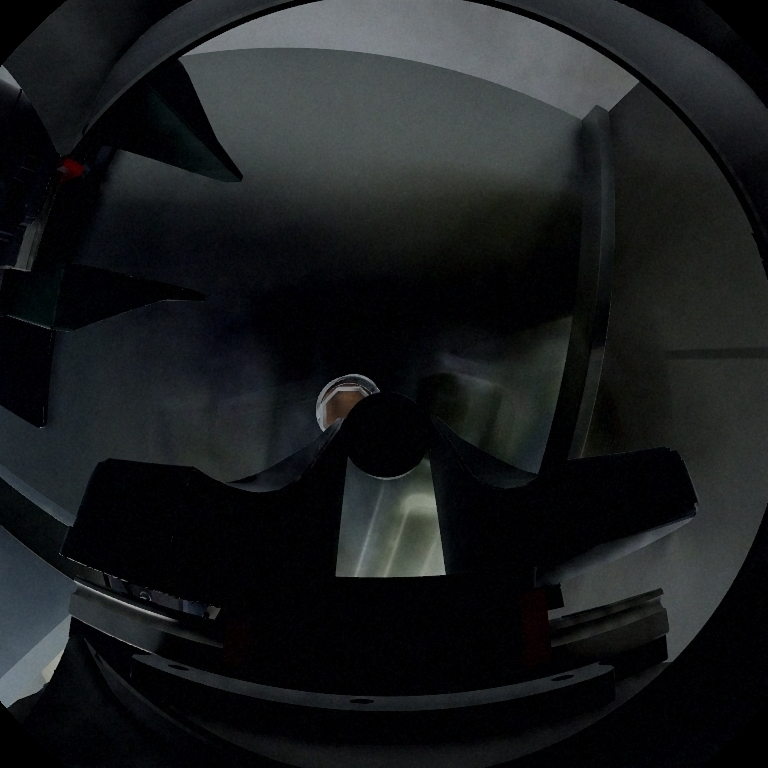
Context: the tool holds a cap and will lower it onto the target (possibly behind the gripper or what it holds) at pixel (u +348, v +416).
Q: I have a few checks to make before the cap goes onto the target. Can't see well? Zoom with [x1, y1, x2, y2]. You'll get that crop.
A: [280, 330, 480, 530]
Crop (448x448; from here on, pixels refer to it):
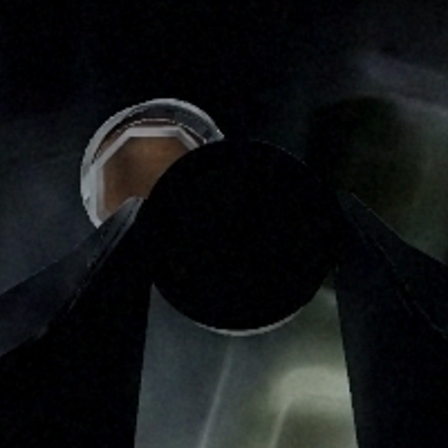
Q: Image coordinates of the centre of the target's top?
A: [153, 193]
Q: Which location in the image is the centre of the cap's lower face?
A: [240, 246]
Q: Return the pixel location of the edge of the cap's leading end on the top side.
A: [241, 160]
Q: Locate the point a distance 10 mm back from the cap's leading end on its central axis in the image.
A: [238, 238]
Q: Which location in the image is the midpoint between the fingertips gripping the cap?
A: [237, 187]
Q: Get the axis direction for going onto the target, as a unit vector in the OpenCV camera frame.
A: [-0.06, -0.05, 1.00]
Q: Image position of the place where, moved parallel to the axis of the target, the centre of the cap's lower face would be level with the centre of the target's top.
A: [234, 229]
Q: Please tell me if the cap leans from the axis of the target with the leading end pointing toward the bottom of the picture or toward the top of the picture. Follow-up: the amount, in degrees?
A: 20.4° down
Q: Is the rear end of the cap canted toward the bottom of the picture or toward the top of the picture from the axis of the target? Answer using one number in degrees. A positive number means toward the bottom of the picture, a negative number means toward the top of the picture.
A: -20.4
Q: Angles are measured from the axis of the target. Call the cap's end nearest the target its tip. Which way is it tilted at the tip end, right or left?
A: right
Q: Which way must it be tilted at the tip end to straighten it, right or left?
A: left
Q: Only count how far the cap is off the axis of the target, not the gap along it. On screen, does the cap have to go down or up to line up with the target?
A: Up
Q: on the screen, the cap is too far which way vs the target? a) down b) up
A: a
